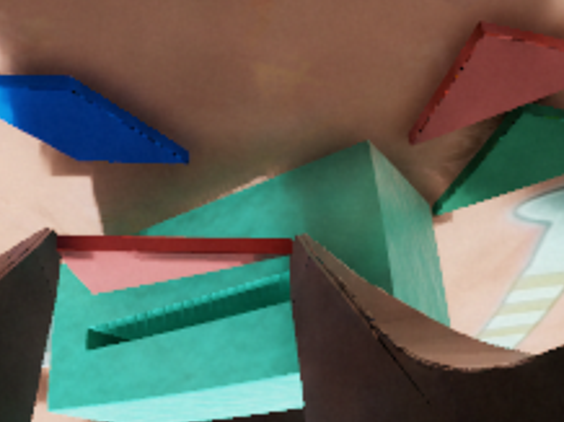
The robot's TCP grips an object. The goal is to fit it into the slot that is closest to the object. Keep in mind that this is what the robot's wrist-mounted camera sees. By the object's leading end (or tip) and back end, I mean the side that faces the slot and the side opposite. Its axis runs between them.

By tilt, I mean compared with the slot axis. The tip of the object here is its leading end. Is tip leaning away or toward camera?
toward
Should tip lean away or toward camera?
away
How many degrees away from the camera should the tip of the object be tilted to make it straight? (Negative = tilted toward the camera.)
2.3°
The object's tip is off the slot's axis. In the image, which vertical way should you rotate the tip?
Down
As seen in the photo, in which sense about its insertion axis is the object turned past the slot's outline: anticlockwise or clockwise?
clockwise
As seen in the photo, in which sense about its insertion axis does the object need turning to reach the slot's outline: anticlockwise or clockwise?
anticlockwise
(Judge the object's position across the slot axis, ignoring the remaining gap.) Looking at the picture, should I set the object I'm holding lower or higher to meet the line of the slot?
lower
